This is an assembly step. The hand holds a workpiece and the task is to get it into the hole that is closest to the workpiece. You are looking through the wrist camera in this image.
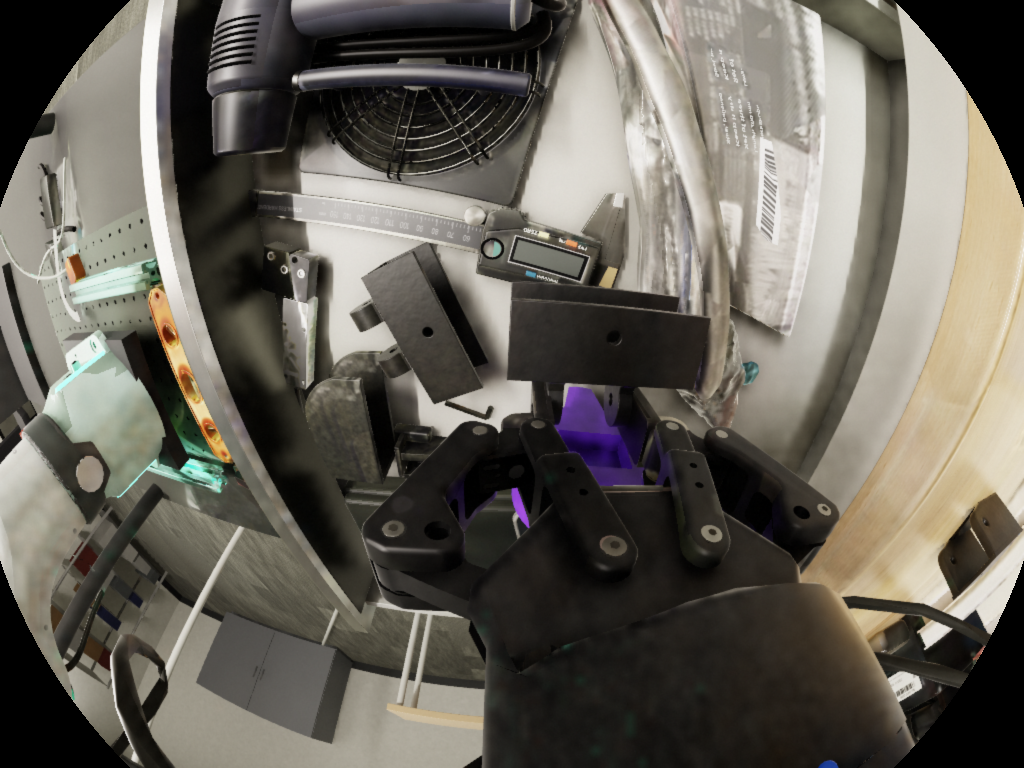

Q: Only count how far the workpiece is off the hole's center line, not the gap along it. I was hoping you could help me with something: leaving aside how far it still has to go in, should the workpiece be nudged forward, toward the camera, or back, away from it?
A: back
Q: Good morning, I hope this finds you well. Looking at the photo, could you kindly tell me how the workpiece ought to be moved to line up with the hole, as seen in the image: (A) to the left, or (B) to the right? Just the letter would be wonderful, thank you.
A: B
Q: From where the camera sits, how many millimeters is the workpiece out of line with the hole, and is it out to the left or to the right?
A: 8.6 mm, to the left
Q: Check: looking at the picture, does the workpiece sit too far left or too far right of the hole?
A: Too far left
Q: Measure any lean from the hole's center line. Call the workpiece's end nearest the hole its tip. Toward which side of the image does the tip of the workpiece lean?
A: Right
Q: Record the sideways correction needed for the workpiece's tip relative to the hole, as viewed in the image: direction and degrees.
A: Left, 4°
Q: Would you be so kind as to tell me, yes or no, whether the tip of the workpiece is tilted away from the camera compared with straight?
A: No
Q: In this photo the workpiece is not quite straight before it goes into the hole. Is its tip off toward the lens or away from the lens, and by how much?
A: Toward the lens, 3°
